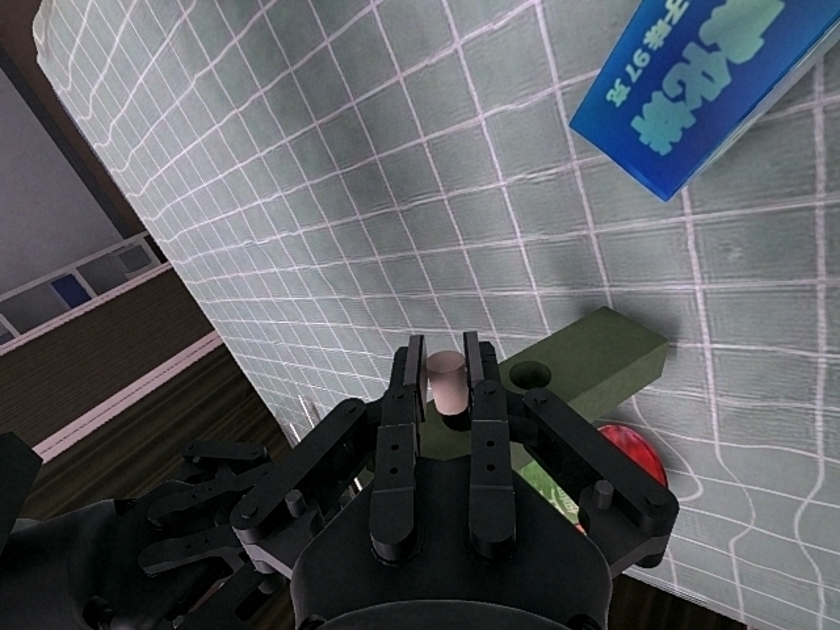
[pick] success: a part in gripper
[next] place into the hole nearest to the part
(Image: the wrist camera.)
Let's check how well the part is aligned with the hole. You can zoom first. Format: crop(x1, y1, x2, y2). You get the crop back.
crop(380, 340, 520, 480)
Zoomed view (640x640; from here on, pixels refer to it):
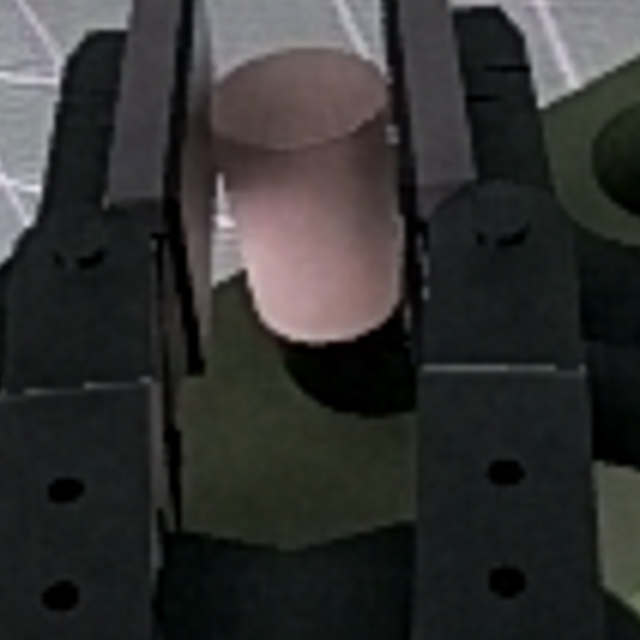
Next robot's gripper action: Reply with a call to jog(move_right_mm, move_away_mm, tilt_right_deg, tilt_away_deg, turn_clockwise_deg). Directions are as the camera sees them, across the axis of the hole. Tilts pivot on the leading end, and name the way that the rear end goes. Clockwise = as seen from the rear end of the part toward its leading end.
jog(4.9, -2.7, 0, -10, 0)
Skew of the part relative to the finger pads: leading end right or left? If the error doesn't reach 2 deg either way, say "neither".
Right
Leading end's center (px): (328, 297)
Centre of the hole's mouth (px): (379, 334)
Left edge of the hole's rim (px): (278, 348)
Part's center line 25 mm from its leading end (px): (297, 108)
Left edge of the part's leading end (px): (256, 307)
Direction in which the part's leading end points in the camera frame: [0.16, 0.89, 0.44]
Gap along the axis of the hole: 4.1 mm
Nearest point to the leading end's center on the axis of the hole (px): (376, 309)
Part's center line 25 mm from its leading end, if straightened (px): (301, 133)
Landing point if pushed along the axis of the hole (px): (332, 322)
